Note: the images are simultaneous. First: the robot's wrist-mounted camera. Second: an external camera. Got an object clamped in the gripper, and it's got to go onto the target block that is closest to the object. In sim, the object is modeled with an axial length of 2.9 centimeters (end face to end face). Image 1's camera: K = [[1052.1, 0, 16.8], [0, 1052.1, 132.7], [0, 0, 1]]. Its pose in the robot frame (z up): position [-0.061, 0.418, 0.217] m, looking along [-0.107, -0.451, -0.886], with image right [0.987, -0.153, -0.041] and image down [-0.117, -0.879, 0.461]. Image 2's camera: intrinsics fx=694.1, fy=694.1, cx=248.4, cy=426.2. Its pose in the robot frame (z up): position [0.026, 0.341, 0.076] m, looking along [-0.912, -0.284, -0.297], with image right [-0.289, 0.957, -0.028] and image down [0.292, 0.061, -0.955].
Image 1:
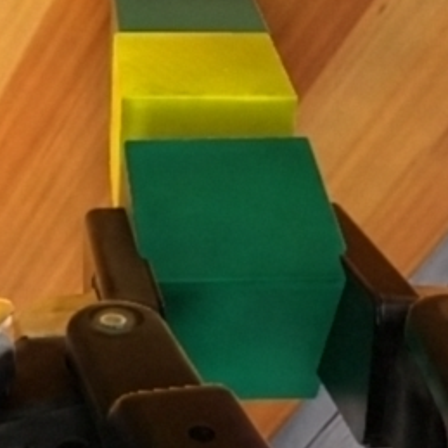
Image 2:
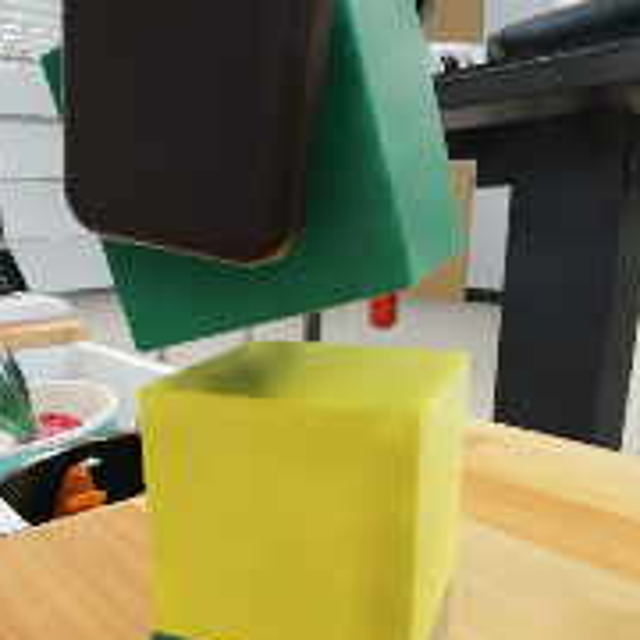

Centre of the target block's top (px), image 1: [204, 175]
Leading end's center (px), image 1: [205, 201]
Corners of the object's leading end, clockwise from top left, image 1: [123, 137], [309, 134], [279, 257], [112, 260]
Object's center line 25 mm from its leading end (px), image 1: [231, 322]
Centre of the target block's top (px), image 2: [316, 366]
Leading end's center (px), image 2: [313, 297]
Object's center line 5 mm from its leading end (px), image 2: [301, 253]
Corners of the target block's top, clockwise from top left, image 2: [133, 386], [252, 337], [471, 349], [423, 413]
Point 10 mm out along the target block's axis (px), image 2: [317, 275]
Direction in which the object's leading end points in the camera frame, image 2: [0.28, 0.93, 0.23]
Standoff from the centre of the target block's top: 7.5 mm
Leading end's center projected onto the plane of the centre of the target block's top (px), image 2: [313, 365]
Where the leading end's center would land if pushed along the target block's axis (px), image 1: [200, 178]

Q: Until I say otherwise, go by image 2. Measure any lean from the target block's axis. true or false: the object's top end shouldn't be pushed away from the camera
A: true

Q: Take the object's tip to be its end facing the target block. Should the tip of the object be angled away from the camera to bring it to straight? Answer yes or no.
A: yes

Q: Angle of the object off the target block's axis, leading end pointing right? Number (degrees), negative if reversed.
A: +15

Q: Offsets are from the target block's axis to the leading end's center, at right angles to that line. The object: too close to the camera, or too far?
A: Too far

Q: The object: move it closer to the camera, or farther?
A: Closer
